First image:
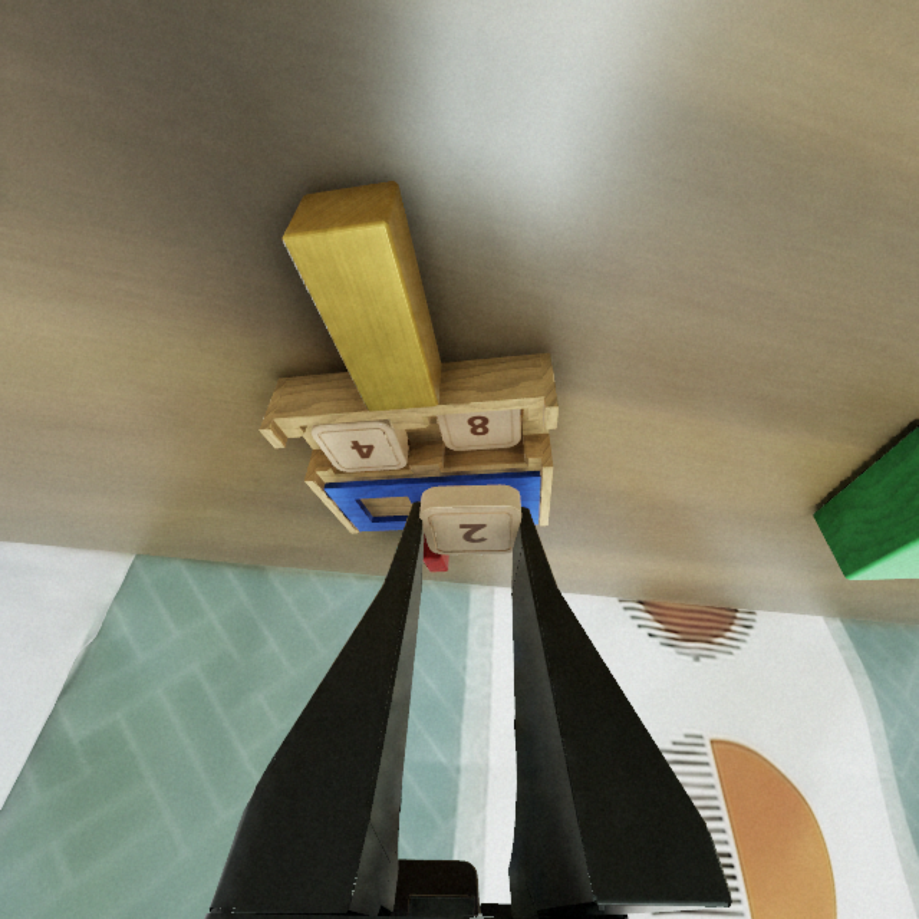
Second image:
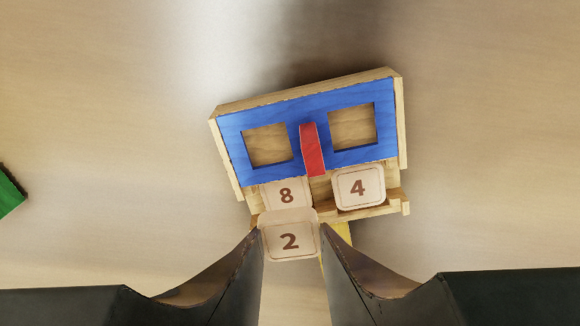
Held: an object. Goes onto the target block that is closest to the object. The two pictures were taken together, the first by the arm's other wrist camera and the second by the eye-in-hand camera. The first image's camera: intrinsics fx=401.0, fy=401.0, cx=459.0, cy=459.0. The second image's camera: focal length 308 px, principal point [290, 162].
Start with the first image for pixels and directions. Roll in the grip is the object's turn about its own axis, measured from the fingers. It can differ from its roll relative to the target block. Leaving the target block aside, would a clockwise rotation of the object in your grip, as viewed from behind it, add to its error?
No
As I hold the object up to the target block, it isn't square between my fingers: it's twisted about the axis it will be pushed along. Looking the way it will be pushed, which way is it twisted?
Counterclockwise
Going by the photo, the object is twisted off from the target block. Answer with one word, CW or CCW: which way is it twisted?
CW
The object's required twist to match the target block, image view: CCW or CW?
CCW
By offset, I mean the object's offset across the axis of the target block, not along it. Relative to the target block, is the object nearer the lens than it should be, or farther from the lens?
Farther
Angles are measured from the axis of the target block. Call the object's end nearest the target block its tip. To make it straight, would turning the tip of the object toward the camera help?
Yes
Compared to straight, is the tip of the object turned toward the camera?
No
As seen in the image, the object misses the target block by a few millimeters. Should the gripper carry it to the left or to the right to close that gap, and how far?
To the right, 2.5 mm
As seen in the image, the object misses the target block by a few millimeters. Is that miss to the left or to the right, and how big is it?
To the left, 2.5 mm
